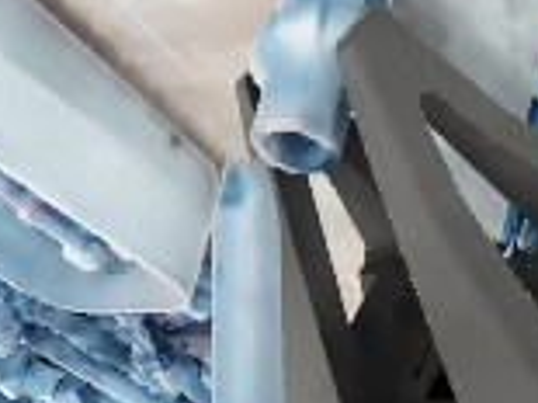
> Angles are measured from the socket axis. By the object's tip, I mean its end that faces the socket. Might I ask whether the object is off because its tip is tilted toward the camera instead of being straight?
Yes
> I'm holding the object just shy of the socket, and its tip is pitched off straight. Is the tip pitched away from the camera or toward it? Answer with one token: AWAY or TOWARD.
TOWARD
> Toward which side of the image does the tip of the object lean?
Left
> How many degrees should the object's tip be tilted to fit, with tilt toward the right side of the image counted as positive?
15°
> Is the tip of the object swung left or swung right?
It's swung left.
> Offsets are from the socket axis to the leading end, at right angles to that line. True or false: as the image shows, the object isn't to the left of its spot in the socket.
False
